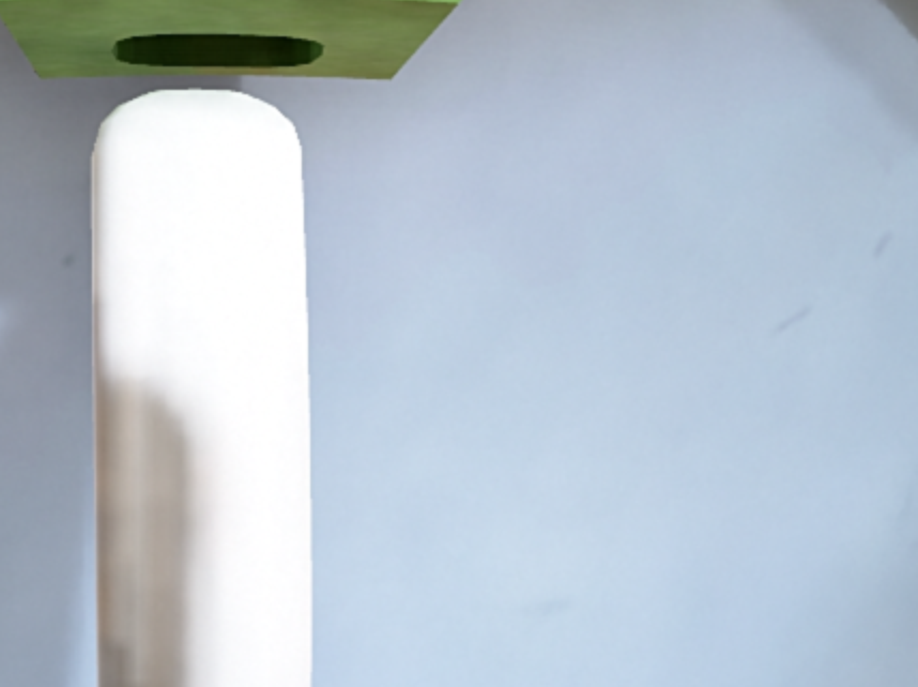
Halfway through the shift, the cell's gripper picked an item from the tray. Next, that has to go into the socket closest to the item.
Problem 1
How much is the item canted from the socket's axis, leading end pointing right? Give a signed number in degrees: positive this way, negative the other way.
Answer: -1
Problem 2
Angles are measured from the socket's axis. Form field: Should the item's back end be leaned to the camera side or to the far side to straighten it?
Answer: The back end should be leaned 11° to the far side.
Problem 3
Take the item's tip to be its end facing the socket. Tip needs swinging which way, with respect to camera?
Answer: Toward the camera.
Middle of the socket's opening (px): [217, 51]
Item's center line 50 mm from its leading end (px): [202, 611]
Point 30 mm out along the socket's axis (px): [219, 350]
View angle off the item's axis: 68°
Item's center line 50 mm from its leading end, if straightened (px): [195, 595]
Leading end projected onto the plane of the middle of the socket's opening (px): [194, 50]
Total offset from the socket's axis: 2.4 mm
